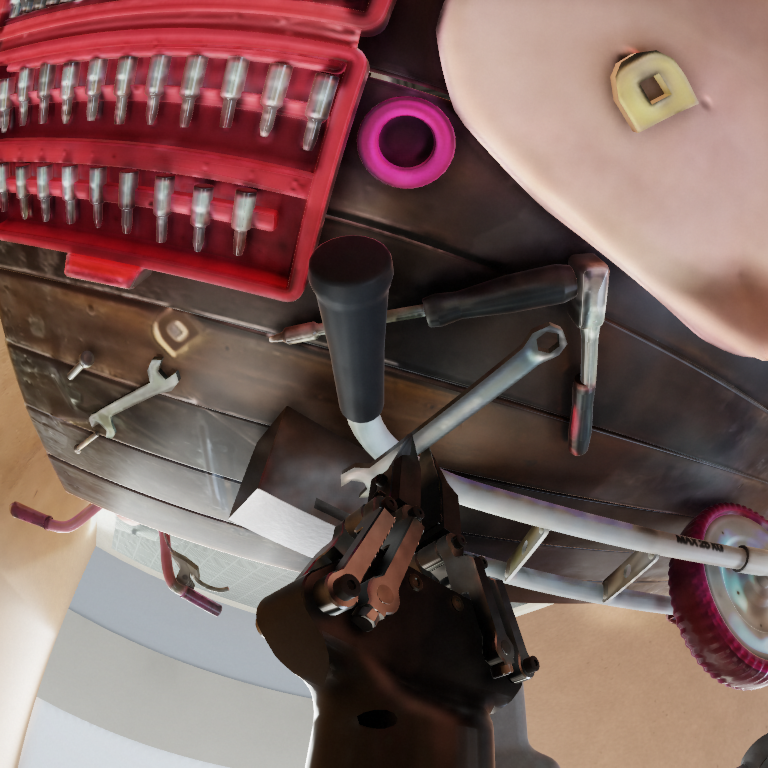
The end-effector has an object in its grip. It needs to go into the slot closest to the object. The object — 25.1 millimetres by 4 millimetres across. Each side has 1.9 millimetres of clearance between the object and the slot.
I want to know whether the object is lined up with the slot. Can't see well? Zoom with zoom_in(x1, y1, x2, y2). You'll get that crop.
zoom_in(270, 340, 500, 570)
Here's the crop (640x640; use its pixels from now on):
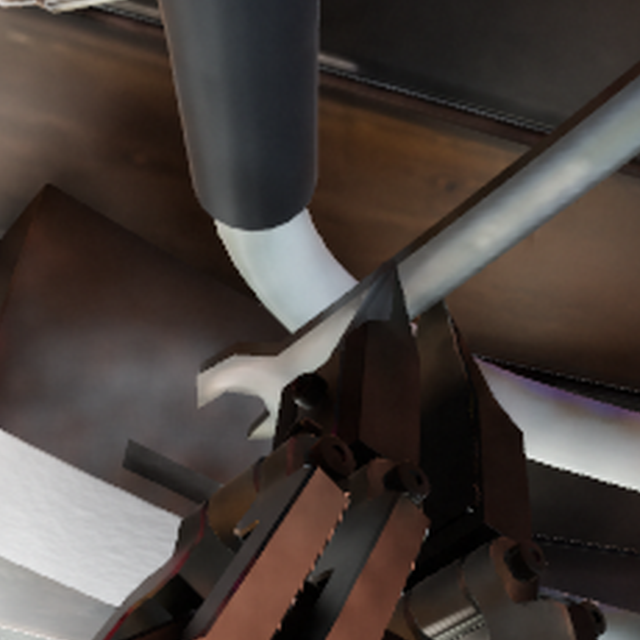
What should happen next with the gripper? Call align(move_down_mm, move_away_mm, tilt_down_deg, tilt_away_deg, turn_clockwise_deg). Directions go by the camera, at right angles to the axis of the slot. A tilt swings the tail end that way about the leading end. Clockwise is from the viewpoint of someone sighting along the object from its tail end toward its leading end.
align(5.5, -7.8, -2, 0, -7)
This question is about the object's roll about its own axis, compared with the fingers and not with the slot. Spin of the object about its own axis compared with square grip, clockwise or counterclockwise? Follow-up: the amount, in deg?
counterclockwise, 0.3 degrees
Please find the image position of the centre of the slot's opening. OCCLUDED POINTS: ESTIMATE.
(181, 479)
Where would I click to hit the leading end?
(223, 417)
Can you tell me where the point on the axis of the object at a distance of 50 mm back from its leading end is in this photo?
(381, 306)
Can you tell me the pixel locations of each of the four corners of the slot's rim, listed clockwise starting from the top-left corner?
(128, 438), (236, 491), (232, 519), (122, 467)
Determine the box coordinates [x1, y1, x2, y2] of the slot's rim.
[122, 438, 236, 519]
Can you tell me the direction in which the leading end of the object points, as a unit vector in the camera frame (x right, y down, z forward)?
[-0.65, 0.58, 0.50]
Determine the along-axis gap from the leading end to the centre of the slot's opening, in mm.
14.5 mm
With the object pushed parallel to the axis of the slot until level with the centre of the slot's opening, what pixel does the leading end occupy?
(186, 445)
